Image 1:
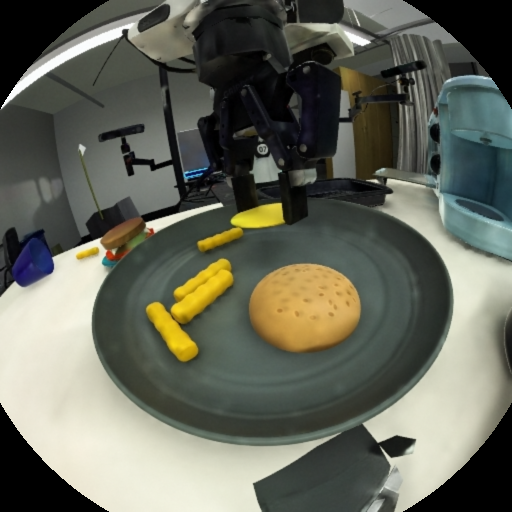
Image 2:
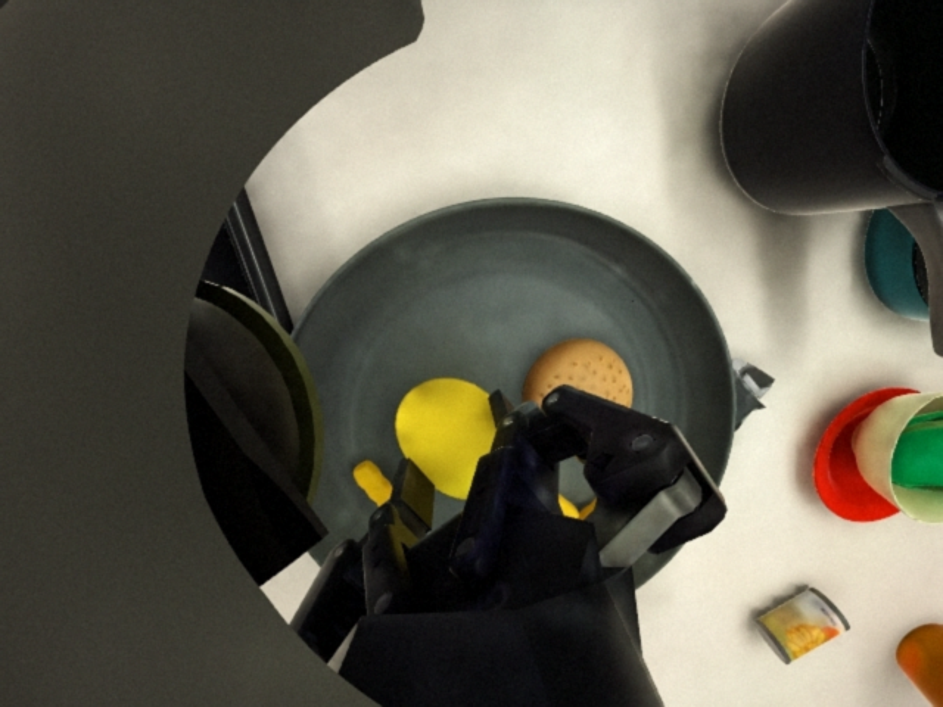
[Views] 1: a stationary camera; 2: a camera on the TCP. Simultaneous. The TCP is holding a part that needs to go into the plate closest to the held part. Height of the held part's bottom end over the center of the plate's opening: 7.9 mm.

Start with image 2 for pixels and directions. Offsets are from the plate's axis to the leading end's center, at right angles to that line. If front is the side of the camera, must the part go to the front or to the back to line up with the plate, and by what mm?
To the back, 17.0 mm.

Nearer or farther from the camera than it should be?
nearer

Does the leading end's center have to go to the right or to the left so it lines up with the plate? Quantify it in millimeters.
Right, 25.4 mm

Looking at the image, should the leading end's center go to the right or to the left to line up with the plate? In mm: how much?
Right, 25.4 mm
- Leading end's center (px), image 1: [270, 214]
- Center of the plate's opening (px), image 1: [263, 238]
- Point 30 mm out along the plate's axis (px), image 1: [258, 197]
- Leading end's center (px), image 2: [459, 439]
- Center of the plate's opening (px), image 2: [513, 447]
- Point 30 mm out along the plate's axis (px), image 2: [525, 478]
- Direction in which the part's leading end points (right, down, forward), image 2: [-0.06, -0.21, 0.97]
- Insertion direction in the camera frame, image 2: [-0.09, -0.22, 0.97]
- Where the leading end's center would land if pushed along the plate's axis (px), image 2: [458, 432]
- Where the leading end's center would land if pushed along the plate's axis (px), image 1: [271, 223]

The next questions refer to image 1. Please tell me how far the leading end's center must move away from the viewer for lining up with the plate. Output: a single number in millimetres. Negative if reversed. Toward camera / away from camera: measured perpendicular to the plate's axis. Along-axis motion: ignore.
-29.7

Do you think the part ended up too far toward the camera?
No

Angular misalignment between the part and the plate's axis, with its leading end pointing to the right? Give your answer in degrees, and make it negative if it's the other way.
0
